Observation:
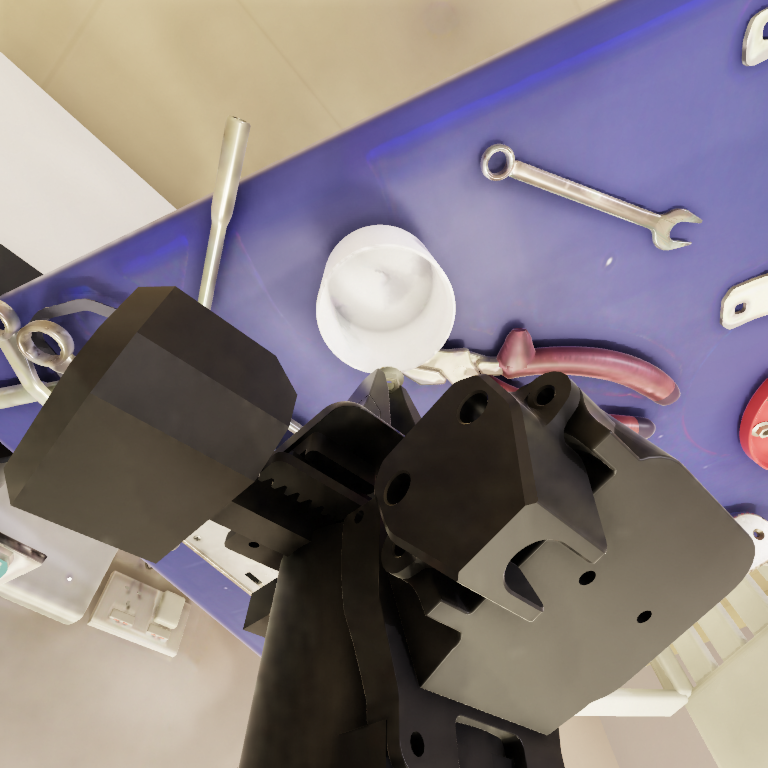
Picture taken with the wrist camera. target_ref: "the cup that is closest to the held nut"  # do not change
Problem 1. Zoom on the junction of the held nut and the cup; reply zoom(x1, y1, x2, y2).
zoom(180, 140, 540, 500)
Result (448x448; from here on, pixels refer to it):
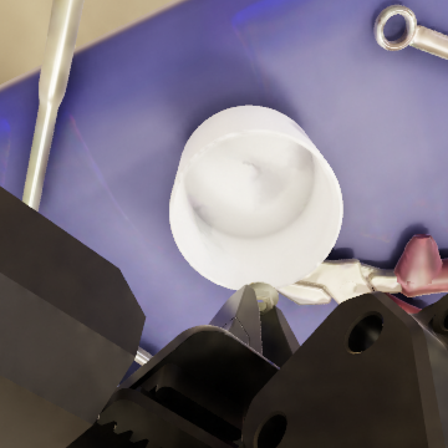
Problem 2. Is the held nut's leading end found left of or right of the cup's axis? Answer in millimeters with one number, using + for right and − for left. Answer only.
-3.6
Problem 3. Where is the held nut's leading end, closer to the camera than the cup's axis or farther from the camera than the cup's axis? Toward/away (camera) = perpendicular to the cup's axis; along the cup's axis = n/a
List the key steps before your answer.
Leading end at (259, 296), cup at (257, 218)
Gap along the axis ≈ 26.0 mm
Pushed straight in, it lands at (254, 261)
Its miss has a component of 42.9 px farther from the camera
Scale that way ≈ 2.28 px/mm
Offset = 42.9 / 2.28 = 18.8 mm
Answer: farther
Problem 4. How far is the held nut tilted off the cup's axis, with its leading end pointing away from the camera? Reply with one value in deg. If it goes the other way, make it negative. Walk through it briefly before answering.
Leading end at (259, 296)
10 mm back along its center line: (259, 314)
If it were straight, that would be at (261, 312)
The difference has a component of 1.8 px farther from the camera
At about 2.36 px/mm, that's 1.8 / 2.36 = 0.8 mm
Its back end leans asin(0.8 / 10) = 5° that way, so its leading end points closer to the camera
Answer: -5
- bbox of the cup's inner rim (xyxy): [173, 134, 339, 289]
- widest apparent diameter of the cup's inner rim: 166 px
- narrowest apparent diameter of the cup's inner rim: 154 px
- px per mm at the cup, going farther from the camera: 2.4
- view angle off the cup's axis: 25°
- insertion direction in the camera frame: [-0.07, -0.55, 0.83]
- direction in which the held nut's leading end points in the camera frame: [0.01, -0.62, 0.78]
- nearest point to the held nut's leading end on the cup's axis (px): (262, 249)
